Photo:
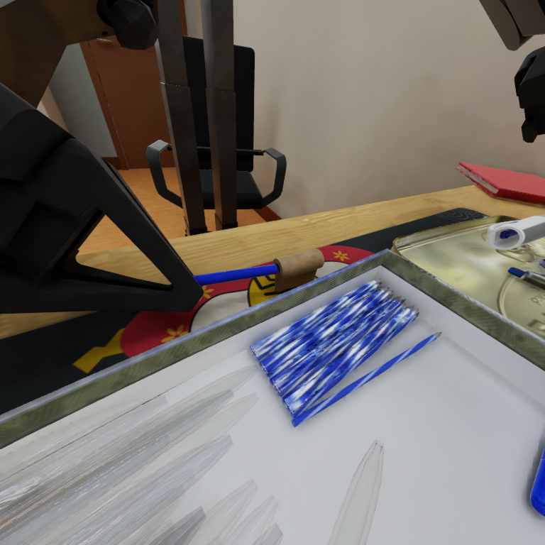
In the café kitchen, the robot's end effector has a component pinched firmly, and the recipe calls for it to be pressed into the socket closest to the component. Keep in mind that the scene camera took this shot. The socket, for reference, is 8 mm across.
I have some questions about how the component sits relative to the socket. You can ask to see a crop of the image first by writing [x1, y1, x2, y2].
[200, 220, 300, 320]
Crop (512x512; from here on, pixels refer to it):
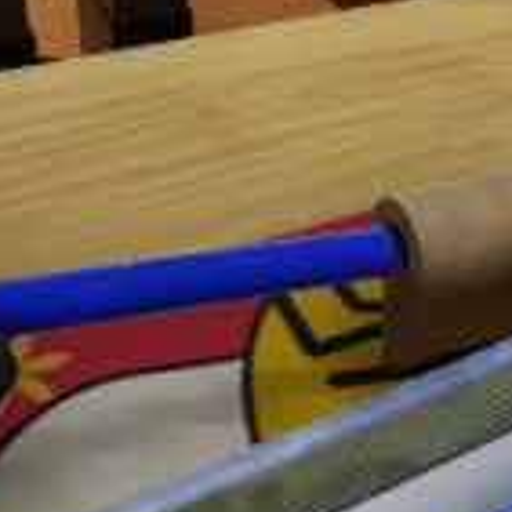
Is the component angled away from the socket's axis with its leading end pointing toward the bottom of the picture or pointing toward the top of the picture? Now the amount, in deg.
down, 5°
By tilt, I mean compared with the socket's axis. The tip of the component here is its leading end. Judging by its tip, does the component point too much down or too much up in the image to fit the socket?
down
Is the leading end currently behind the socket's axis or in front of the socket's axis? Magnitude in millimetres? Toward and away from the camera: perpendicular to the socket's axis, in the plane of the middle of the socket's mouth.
in front, 4.0 mm
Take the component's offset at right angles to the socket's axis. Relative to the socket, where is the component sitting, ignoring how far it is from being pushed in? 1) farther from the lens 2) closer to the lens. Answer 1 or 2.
2
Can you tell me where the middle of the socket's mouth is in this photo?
[396, 251]
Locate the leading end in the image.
[386, 251]
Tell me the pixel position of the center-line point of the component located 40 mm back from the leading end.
[76, 298]
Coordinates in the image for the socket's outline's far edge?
[383, 254]
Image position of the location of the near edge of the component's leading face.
[397, 248]
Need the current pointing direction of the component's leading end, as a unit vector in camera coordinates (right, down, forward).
[0.90, -0.14, 0.42]
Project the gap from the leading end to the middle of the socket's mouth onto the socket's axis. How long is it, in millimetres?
3.3 mm
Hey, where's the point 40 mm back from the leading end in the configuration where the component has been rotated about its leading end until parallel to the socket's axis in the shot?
[82, 330]
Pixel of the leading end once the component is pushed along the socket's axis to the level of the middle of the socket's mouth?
[408, 245]
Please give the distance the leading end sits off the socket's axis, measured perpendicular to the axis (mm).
4.0 mm
